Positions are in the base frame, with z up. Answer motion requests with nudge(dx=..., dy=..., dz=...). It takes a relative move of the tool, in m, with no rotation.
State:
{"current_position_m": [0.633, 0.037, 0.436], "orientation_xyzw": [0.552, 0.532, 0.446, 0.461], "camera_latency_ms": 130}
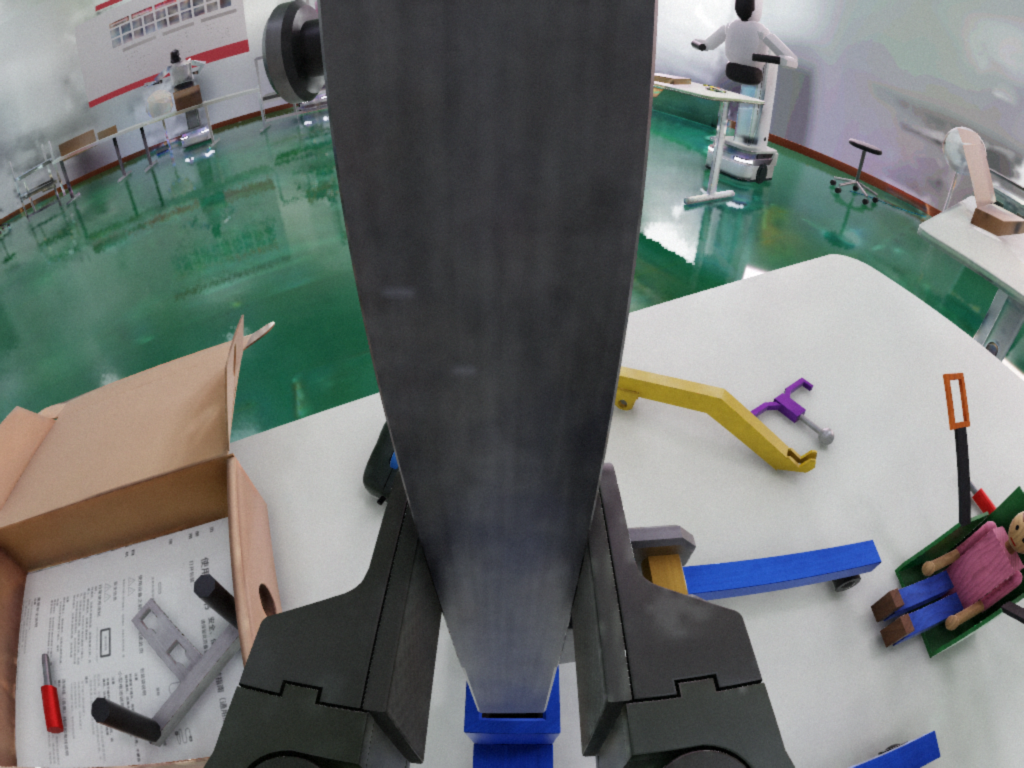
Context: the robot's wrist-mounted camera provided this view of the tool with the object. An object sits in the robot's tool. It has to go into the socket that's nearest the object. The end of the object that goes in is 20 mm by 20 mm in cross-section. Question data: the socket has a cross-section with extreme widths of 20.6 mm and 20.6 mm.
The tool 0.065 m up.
nudge(dx=0.000, dy=0.000, dz=0.065)
